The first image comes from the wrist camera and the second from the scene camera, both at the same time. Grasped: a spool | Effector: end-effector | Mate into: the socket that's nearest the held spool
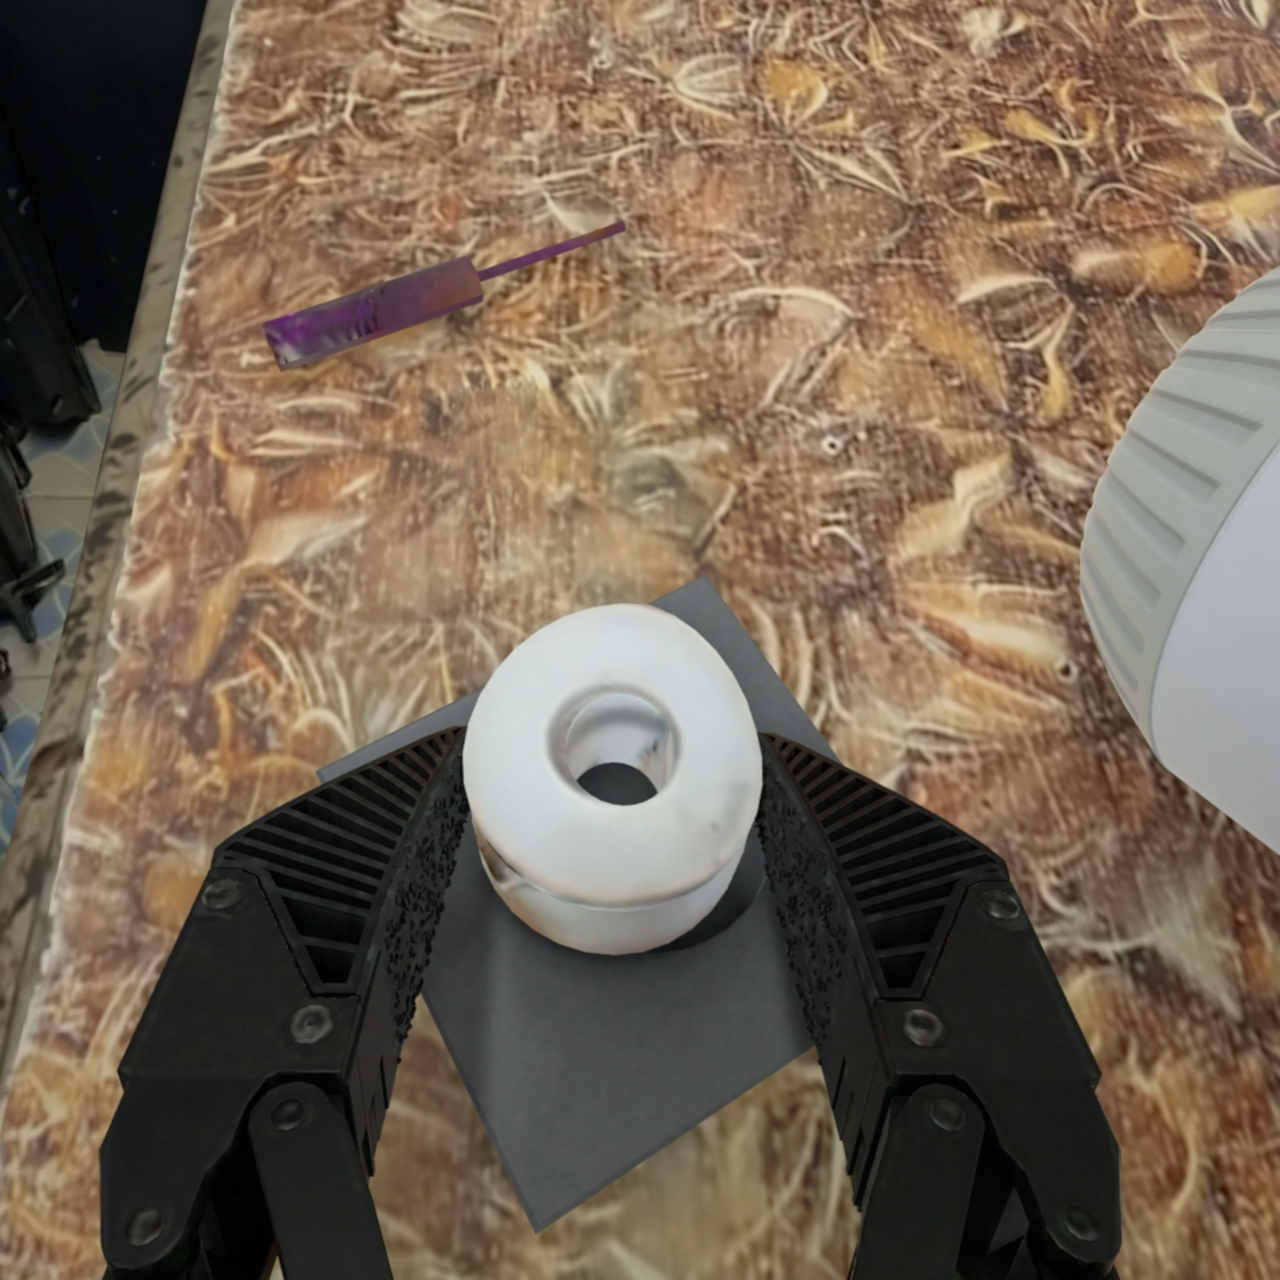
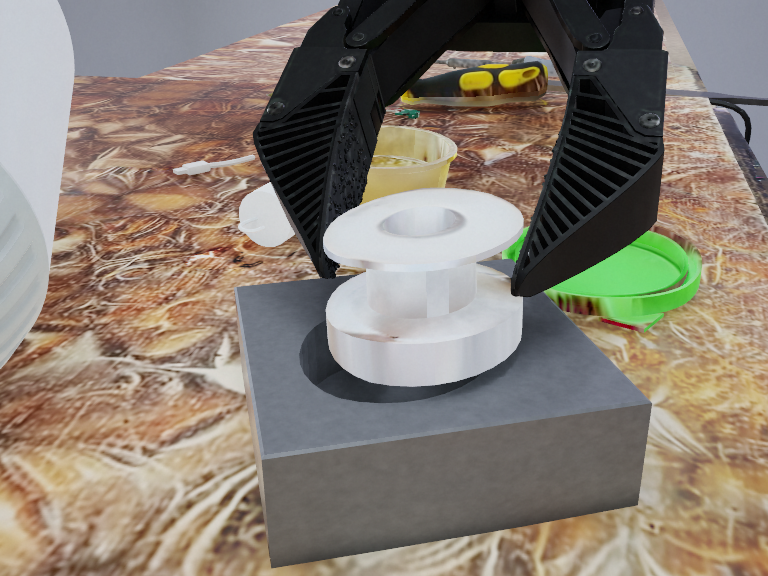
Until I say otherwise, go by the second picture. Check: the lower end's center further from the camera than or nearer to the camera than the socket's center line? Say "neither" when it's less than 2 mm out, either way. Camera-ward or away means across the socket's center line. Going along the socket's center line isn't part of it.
neither
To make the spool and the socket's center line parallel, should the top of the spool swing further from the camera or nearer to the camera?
Further
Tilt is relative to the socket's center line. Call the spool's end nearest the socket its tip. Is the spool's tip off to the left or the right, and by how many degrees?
The right, 2°
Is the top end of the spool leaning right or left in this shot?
Left.
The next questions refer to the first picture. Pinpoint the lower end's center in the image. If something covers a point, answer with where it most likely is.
(615, 808)
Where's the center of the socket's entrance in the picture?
(651, 808)
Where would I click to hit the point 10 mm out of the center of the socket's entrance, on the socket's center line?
(654, 791)
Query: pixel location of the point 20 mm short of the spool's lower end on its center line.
(619, 767)
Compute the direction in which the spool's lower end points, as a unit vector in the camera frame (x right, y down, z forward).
[-0.06, 0.50, 0.87]
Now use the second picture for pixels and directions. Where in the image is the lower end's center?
(420, 331)
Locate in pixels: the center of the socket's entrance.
(391, 348)
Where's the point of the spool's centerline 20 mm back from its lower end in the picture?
(418, 261)
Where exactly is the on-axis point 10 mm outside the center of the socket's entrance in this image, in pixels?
(391, 314)
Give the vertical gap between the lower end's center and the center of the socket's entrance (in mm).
5
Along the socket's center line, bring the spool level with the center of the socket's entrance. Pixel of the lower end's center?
(420, 348)
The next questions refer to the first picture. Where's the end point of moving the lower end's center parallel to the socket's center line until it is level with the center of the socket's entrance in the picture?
(614, 816)
